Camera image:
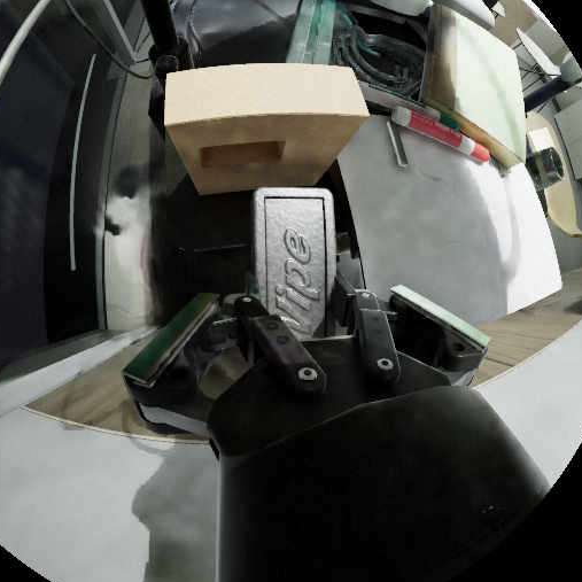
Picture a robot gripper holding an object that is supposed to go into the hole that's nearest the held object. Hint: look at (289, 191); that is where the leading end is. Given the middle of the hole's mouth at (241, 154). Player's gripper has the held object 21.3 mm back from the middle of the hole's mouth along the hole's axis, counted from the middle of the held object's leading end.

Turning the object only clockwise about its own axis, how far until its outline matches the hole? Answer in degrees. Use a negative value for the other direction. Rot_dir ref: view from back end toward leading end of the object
1
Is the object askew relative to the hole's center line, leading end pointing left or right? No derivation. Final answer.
Right
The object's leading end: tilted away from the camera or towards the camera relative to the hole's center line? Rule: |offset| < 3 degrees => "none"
none
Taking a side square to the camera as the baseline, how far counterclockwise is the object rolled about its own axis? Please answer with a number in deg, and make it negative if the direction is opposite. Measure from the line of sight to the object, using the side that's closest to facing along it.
-10
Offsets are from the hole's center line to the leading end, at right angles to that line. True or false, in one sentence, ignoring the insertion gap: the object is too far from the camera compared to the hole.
True, it is too far from the camera.
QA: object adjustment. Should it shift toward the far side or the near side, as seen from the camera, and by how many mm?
Near side, 21 mm
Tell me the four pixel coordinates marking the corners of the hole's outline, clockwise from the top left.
(195, 148), (287, 140), (280, 161), (202, 168)
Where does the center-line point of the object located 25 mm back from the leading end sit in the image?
(291, 228)
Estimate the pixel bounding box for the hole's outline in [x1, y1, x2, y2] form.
[195, 140, 287, 168]
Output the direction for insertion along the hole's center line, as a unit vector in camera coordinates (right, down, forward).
[-0.11, -0.99, 0.07]
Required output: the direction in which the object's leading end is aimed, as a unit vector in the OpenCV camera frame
[-0.02, -1.00, 0.04]
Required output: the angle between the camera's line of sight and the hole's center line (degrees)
64
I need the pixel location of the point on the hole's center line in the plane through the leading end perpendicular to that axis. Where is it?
(245, 186)
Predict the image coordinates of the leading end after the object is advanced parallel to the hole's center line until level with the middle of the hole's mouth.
(285, 162)
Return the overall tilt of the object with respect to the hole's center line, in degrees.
5
